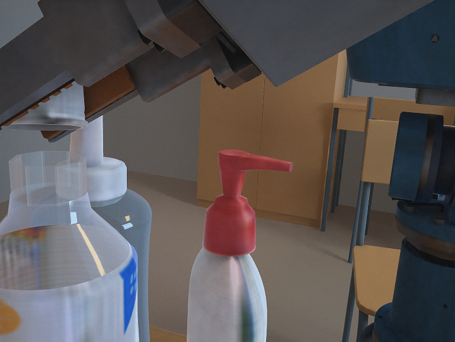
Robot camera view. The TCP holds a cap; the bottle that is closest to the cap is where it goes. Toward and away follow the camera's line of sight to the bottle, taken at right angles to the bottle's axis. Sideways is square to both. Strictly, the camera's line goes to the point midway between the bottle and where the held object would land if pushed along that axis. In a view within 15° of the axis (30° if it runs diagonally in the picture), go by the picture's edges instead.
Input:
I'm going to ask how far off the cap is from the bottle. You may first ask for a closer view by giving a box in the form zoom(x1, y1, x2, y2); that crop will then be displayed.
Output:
zoom(0, 60, 140, 200)
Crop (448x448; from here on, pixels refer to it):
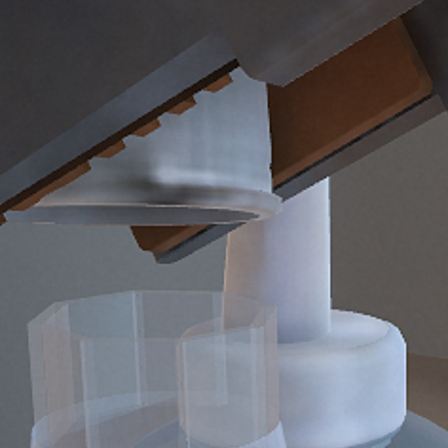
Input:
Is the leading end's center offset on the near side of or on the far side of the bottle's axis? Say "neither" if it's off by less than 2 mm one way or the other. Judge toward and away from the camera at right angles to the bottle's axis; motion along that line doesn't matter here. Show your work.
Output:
Leading end at [124, 215], bottle at [157, 314]
Gap along the axis ≈ 11.1 mm
Pushed straight on, it lands at [130, 322]
Its miss has a component of 7.4 px to the near side
Scale that way ≈ 2.24 px/mm
Offset = 7.4 / 2.24 = 3.3 mm
=> Near side
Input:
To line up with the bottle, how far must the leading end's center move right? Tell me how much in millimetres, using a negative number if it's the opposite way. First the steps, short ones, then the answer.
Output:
Leading end at [124, 215], bottle at [157, 314]
Gap along the axis ≈ 11.1 mm
Pushed straight on, it lands at [130, 322]
Its miss has a component of 27.3 px left
Scale that way ≈ 10.37 px/mm
Offset = 27.3 / 10.37 = 2.6 mm
=> 2.6
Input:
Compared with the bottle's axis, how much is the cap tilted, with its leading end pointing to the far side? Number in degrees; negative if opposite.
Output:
-14
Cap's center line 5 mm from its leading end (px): [122, 166]
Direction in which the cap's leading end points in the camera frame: [0.02, 1.00, 0.02]
